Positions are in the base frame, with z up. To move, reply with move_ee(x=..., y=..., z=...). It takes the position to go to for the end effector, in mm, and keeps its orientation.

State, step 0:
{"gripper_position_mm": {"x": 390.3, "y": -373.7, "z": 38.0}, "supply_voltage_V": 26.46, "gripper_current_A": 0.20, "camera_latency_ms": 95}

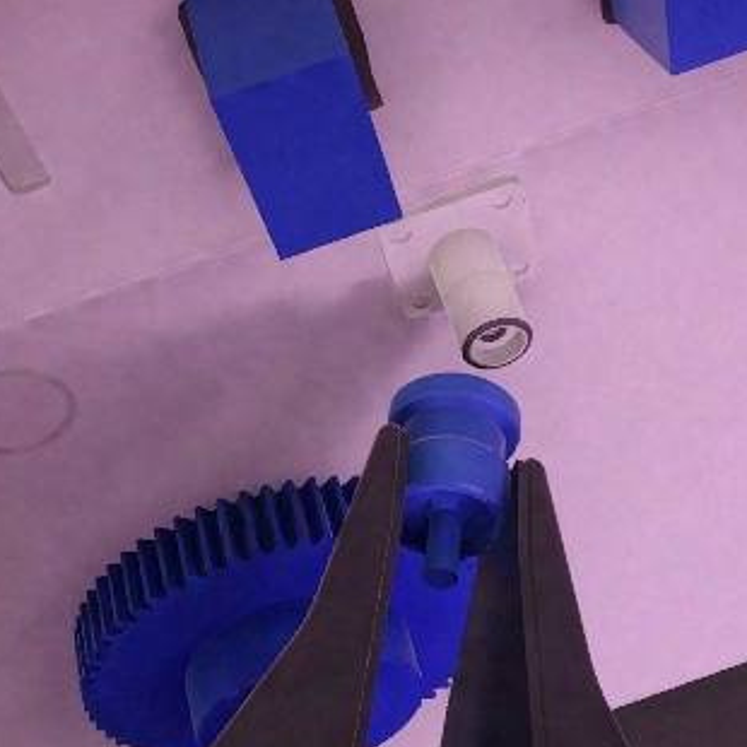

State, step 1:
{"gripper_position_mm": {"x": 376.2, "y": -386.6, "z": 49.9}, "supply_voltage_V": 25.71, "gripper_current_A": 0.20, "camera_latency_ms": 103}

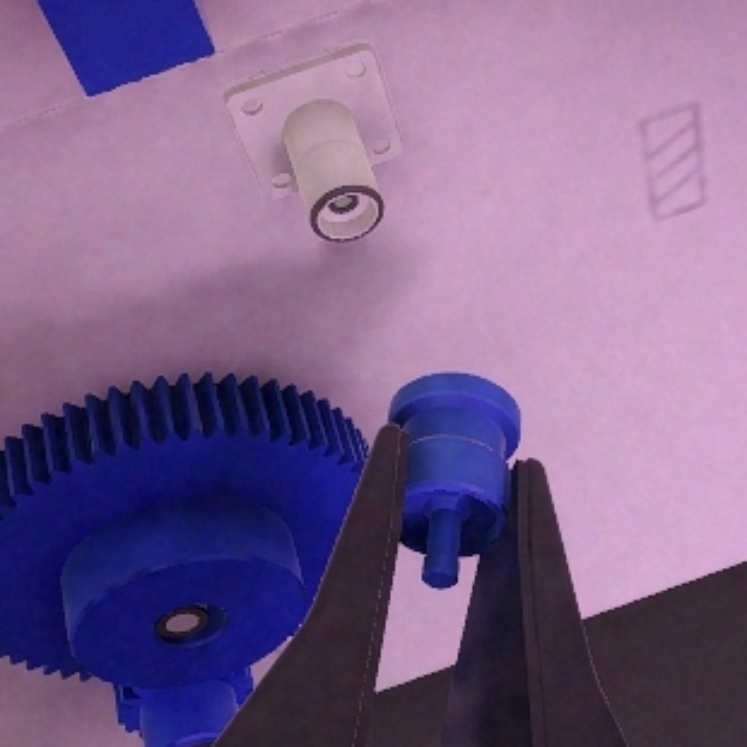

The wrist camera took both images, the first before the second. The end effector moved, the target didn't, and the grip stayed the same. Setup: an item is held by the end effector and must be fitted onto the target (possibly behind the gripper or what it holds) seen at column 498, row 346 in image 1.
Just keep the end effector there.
move_ee(x=376.2, y=-386.6, z=49.9)
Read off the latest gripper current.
0.20 A
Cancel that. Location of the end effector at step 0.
{"x": 390.3, "y": -373.7, "z": 38.0}
